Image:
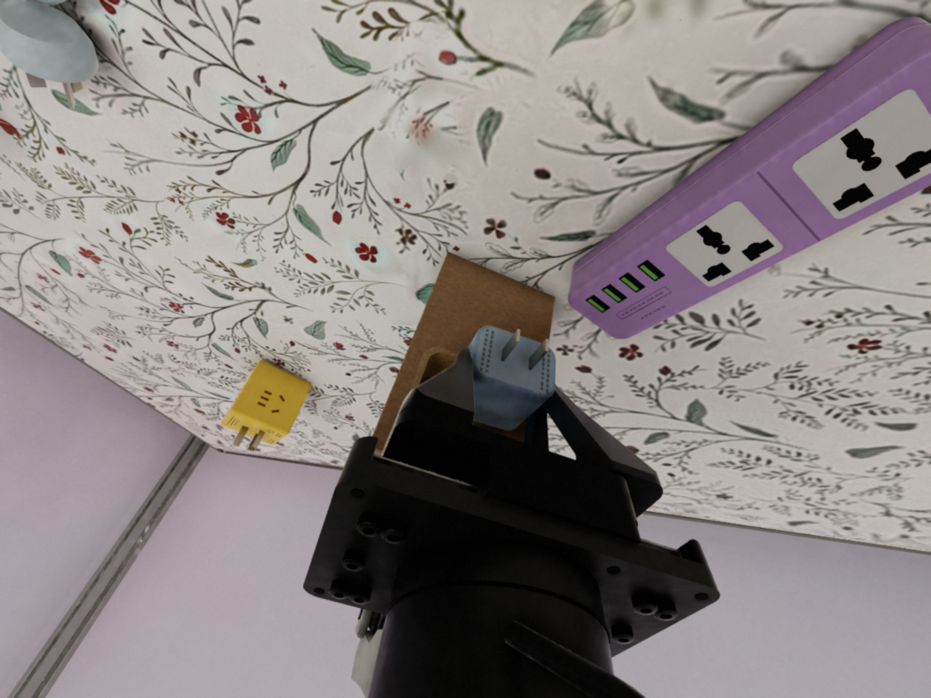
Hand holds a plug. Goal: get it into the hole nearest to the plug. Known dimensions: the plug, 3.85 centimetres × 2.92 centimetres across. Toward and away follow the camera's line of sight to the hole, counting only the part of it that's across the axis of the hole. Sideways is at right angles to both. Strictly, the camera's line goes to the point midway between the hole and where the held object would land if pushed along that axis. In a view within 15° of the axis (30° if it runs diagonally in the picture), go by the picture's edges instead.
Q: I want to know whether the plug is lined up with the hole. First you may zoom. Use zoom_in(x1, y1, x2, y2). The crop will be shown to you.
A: zoom_in(340, 270, 590, 520)
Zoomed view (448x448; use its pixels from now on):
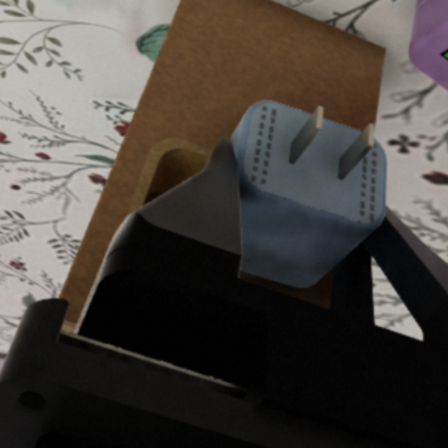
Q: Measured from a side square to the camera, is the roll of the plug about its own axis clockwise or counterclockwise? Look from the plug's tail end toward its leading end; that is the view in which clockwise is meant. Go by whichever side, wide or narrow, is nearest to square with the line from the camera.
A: Counterclockwise
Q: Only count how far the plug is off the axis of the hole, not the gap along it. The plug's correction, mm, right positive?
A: -14.1 mm
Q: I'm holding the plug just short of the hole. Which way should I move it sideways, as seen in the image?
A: Left.
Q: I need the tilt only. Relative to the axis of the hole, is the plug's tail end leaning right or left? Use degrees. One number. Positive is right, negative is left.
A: 0
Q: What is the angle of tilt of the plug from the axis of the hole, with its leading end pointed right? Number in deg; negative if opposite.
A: 0
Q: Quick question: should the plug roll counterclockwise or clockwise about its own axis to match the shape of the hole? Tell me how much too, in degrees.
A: Clockwise, 5°
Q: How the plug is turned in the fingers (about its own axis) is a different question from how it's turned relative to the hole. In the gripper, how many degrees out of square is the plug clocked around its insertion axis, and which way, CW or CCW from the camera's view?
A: 2° CCW
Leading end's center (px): (259, 230)
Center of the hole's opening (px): (216, 206)
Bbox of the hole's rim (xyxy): [135, 140, 288, 276]
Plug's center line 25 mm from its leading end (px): (294, 188)
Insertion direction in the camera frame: [-0.30, 0.53, 0.80]
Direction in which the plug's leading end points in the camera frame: [-0.31, 0.53, 0.79]
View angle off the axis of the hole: 33°
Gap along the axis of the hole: 0.4 mm
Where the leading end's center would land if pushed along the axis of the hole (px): (259, 231)
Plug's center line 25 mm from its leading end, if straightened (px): (293, 188)
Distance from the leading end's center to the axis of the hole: 14.2 mm
